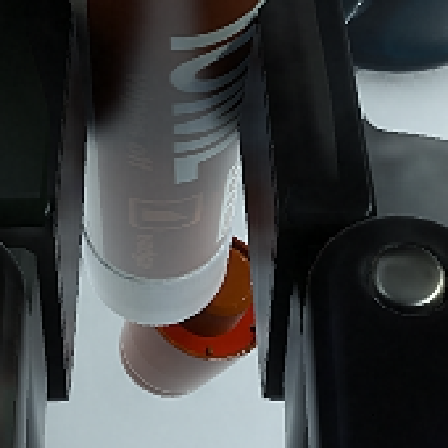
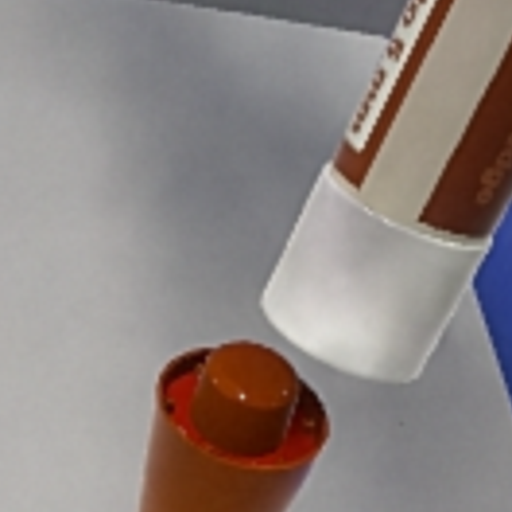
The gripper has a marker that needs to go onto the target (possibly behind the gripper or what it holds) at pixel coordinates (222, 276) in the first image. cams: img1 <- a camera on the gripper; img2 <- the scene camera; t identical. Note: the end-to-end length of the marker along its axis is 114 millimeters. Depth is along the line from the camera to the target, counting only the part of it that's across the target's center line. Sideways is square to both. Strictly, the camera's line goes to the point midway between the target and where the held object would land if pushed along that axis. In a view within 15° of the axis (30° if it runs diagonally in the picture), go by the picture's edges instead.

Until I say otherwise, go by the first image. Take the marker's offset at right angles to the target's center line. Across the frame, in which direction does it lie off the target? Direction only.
left

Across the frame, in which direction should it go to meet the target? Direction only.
right
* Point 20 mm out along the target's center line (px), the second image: (308, 214)
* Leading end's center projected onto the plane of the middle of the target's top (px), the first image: (150, 266)
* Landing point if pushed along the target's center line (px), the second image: (331, 354)
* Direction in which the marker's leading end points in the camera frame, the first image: [-0.07, 0.45, 0.89]
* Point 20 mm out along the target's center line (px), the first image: (272, 211)
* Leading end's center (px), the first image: (156, 257)

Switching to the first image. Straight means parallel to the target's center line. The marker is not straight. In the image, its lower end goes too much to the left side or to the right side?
right
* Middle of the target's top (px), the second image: (255, 367)
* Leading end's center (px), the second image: (338, 334)
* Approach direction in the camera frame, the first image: [-0.31, 0.50, 0.81]

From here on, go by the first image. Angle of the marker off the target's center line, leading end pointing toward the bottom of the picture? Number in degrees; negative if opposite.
-5

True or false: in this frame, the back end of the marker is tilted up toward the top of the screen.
False

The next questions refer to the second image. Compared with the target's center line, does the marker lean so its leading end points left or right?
Left

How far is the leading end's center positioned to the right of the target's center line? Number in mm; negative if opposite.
6.9

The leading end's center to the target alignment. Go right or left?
Left

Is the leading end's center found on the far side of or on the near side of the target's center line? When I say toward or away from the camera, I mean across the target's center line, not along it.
Far side

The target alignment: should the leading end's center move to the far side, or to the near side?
Near side
